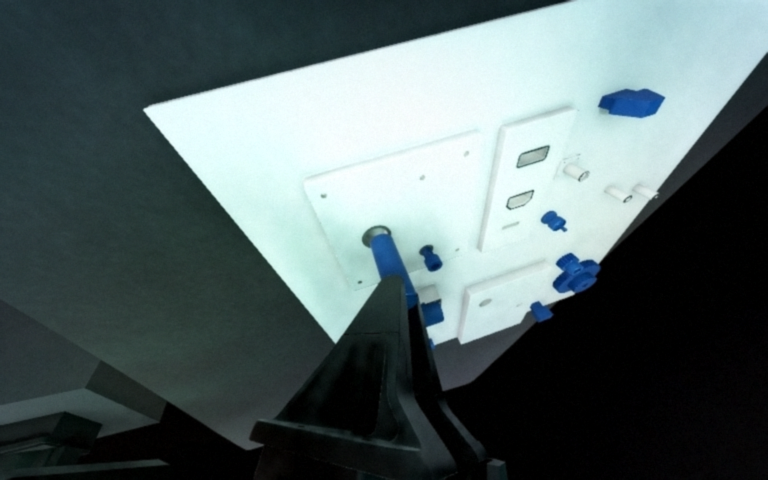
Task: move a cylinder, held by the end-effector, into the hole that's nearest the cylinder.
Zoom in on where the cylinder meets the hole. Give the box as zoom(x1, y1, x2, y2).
zoom(330, 210, 430, 310)
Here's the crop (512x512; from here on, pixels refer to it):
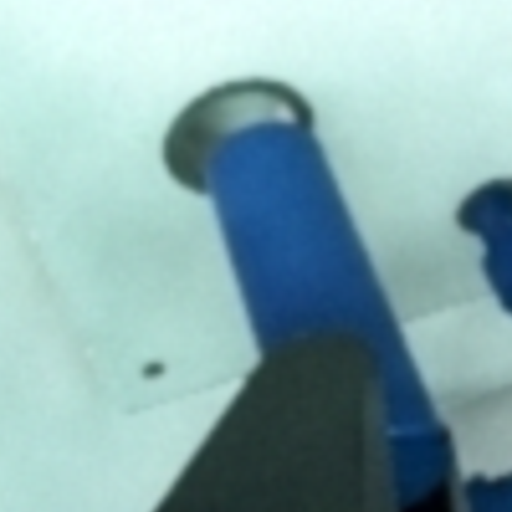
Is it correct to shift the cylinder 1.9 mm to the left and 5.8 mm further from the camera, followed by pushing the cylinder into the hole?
Yes. It's already straight, so go ahead.
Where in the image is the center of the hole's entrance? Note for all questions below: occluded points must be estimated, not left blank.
(239, 140)
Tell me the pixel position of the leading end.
(263, 164)
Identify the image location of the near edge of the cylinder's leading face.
(247, 122)
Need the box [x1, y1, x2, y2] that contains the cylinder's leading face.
[204, 117, 322, 209]
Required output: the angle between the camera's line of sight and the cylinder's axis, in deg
45 degrees
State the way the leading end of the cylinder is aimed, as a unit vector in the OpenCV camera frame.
[-0.25, -0.65, 0.72]
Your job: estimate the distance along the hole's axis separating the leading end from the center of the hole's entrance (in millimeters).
11.9 mm
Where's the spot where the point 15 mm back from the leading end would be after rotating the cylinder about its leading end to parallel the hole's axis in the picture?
(295, 245)
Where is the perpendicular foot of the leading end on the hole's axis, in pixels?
(261, 197)
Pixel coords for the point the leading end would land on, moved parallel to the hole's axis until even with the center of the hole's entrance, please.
(241, 107)
